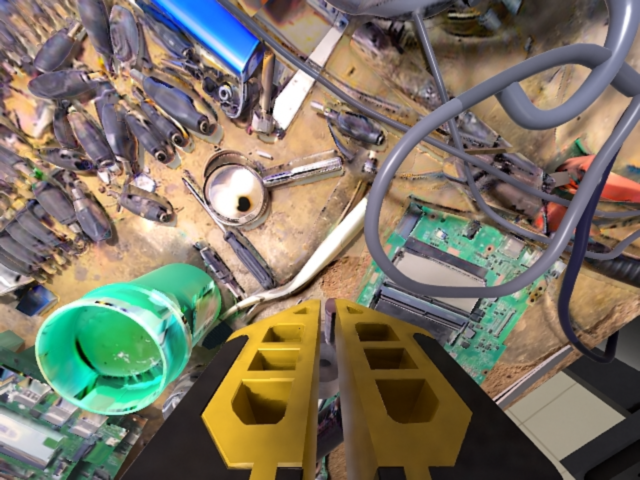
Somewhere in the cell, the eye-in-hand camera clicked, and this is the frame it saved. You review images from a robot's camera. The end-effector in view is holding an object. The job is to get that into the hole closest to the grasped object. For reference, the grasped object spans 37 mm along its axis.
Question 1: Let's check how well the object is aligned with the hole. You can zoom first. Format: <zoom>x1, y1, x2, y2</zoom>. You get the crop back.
<zoom>270, 270, 370, 370</zoom>
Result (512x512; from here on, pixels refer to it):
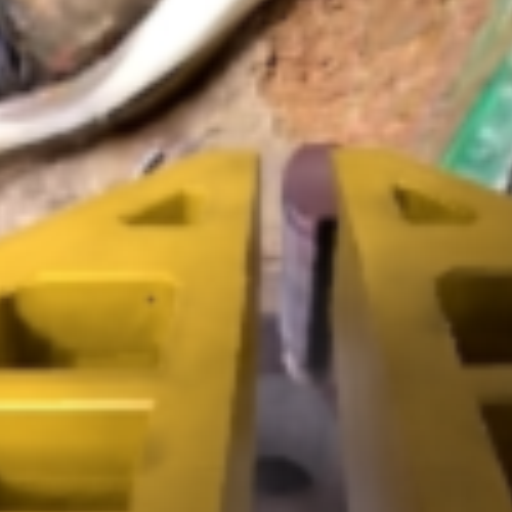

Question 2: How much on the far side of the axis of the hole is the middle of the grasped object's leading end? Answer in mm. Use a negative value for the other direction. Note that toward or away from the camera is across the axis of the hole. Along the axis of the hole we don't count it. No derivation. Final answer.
2.6

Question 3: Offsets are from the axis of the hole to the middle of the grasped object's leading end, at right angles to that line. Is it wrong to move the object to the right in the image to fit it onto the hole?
Yes

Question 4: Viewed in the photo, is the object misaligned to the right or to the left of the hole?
Right

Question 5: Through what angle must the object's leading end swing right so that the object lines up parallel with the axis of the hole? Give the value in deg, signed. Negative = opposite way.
-1
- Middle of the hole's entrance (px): (276, 433)
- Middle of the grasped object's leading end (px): (314, 381)
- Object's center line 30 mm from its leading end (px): (322, 224)
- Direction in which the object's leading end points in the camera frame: [0.01, 0.74, 0.67]
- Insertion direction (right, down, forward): [-0.01, 0.74, 0.67]
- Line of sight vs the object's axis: 23 deg
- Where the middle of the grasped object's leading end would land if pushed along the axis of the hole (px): (311, 410)
